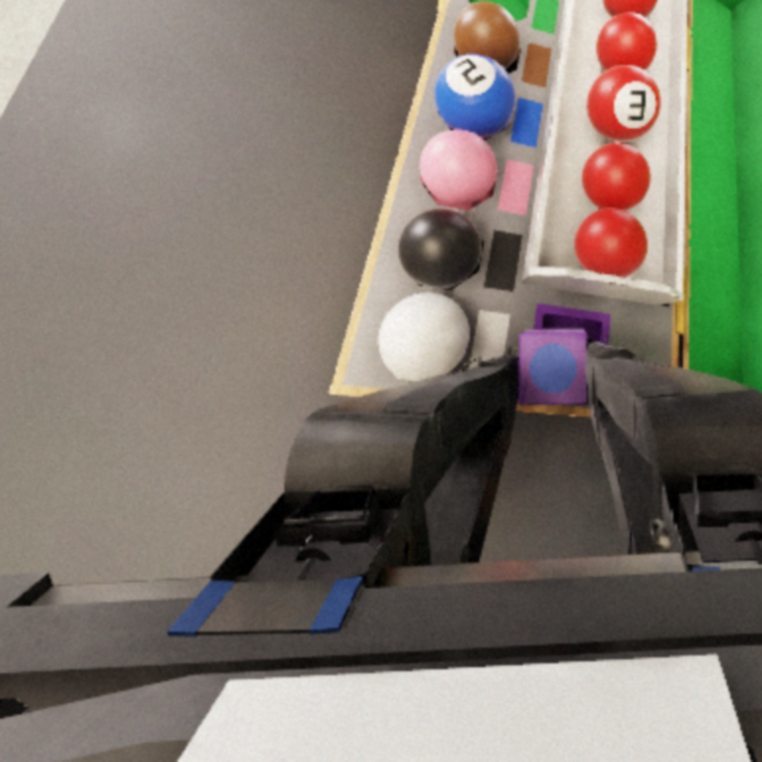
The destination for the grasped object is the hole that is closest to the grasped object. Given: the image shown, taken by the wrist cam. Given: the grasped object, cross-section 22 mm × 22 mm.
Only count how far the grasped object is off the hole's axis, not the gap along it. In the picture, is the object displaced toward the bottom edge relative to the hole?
Yes
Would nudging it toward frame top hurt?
No
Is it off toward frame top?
No
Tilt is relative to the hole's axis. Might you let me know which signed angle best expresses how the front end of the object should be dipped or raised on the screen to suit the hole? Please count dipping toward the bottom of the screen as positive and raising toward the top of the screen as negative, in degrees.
+5°
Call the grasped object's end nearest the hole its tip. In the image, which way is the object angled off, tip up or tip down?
Tip up
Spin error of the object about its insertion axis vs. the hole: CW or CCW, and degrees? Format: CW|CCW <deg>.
CCW 9
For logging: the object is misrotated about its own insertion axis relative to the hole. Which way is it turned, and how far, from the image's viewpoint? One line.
counterclockwise 9 degrees
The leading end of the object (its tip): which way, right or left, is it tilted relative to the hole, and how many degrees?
Right, 15°
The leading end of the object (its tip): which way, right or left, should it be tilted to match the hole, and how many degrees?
Left, 15°
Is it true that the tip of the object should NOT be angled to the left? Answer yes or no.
no
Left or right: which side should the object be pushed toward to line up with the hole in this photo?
right
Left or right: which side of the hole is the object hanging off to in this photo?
left
